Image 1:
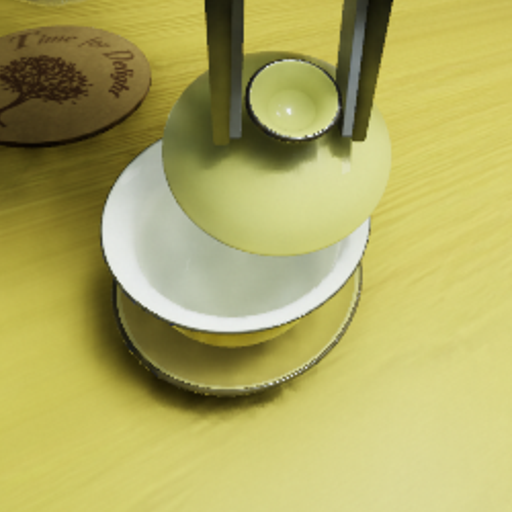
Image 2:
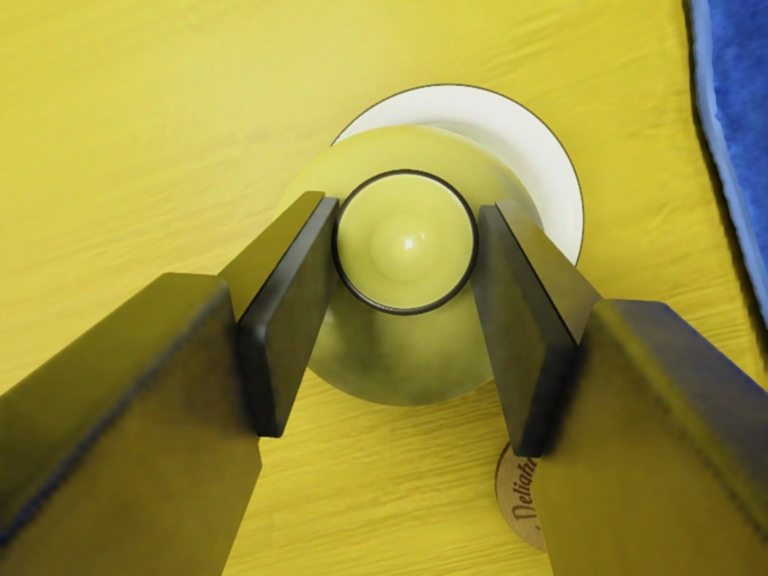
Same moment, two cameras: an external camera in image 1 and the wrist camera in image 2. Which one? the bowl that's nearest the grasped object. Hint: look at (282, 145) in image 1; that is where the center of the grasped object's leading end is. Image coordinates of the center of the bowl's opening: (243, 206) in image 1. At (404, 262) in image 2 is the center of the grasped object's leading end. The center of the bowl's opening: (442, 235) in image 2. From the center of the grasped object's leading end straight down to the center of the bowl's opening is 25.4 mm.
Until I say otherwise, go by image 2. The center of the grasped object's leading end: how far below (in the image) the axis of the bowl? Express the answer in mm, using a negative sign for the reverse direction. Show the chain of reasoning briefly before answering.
Leading end at (404, 262), bowl at (442, 235)
Gap along the axis ≈ 25.4 mm
Pushed straight in, it lands at (404, 250)
Its miss has a component of 15.8 px down in the image
Scale that way ≈ 3.04 px/mm
Offset = 15.8 / 3.04 = 5.2 mm
Answer: +5.2
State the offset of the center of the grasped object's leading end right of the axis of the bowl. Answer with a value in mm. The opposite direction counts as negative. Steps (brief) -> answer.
Leading end at (404, 262), bowl at (442, 235)
Gap along the axis ≈ 25.4 mm
Pushed straight in, it lands at (404, 250)
Its miss has a component of 38.0 px left
Scale that way ≈ 3.05 px/mm
Offset = 38.0 / 3.05 = 12.5 mm
Answer: -12.5
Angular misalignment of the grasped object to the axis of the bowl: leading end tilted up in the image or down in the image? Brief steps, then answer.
Leading end at (404, 262)
30 mm back along its center line: (404, 242)
If it were straight, that would be at (404, 287)
The difference has a component of 43.9 px up in the image
At about 5.07 px/mm, that's 43.9 / 5.07 = 8.7 mm
Its rear end leans asin(8.7 / 30) = 17° that way, so its leading end points down in the image
Answer: down
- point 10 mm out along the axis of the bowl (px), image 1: (244, 189)
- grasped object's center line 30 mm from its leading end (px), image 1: (294, 100)
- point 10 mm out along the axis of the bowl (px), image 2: (445, 238)
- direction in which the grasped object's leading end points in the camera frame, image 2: [0.05, 0.07, 1.00]
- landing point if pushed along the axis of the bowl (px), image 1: (277, 191)
